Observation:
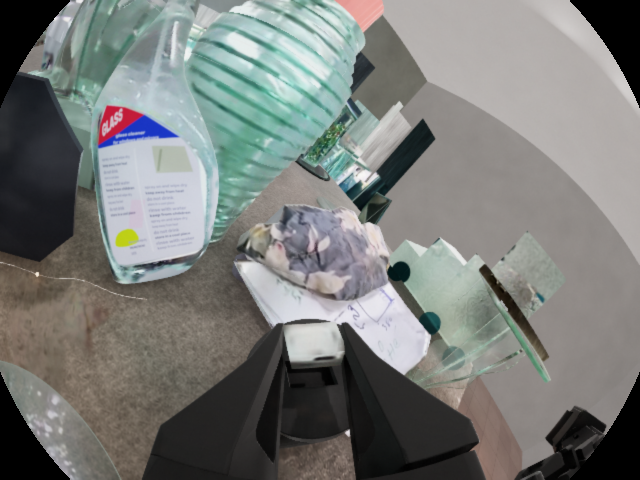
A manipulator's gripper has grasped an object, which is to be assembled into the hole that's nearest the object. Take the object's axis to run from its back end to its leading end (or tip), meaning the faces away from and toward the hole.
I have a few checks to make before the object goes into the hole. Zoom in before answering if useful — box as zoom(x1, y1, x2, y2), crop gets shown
zoom(240, 320, 360, 440)
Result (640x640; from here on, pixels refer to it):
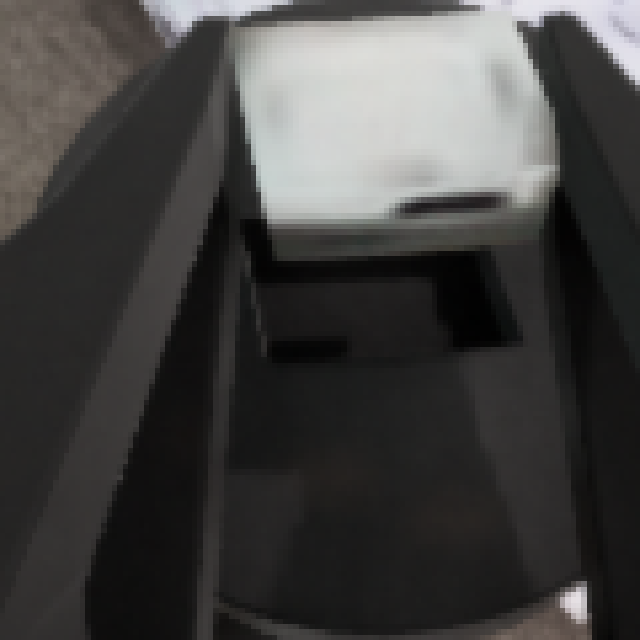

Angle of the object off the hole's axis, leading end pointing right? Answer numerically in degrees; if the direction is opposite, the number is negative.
0

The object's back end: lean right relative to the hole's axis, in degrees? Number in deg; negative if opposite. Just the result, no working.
0

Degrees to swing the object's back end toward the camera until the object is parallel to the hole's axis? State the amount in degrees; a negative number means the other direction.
-1

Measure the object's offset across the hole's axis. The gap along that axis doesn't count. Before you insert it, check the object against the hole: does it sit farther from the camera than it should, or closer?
Farther

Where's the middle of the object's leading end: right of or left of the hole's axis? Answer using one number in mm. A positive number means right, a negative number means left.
1.7

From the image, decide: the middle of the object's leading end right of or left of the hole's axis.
Right

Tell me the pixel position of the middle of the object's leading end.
(393, 179)

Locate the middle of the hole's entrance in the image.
(376, 283)

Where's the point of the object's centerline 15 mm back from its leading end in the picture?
(393, 108)

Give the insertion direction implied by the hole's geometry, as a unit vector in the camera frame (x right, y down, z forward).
[-0.02, 0.79, 0.61]

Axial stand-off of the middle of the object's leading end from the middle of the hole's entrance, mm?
21.3 mm

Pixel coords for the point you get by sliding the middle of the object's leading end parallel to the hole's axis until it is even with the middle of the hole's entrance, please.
(392, 260)

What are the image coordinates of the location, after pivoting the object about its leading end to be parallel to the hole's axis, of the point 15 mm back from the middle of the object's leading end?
(393, 105)
